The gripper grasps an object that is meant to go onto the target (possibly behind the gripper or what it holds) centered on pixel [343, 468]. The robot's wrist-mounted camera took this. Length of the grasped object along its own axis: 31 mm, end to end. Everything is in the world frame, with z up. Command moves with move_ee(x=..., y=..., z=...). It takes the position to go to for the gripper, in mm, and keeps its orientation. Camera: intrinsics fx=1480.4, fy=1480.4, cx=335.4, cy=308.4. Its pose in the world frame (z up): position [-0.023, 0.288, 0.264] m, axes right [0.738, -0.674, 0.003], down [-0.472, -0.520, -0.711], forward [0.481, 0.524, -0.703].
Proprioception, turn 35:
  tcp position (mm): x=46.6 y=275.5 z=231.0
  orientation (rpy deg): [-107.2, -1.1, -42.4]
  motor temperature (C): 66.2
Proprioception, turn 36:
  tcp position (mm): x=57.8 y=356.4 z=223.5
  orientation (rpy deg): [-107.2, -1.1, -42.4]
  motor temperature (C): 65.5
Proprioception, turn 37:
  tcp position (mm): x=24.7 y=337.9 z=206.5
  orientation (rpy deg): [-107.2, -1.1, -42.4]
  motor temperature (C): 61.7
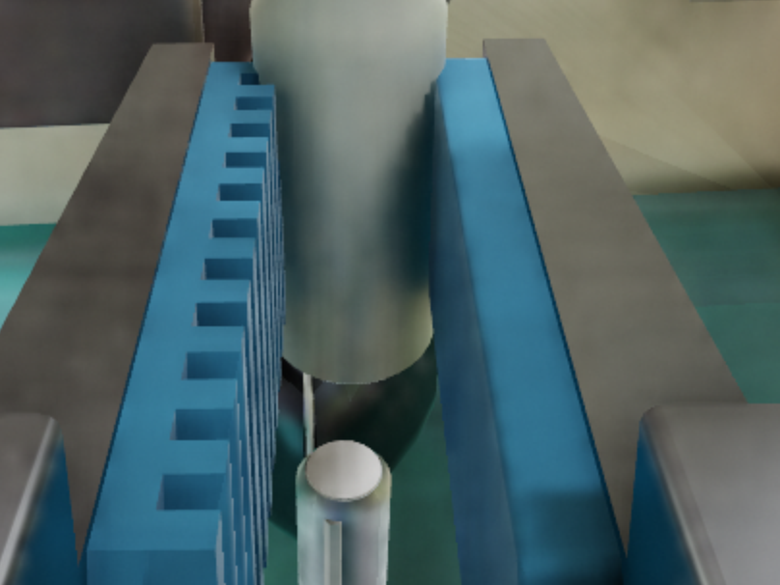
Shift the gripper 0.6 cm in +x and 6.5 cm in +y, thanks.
move_ee(x=30.7, y=402.9, z=206.5)
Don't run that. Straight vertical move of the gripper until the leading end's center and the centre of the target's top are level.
move_ee(x=24.7, y=337.9, z=188.8)
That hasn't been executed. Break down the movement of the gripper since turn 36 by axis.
x=-33.1 y=-18.5 z=-17.0
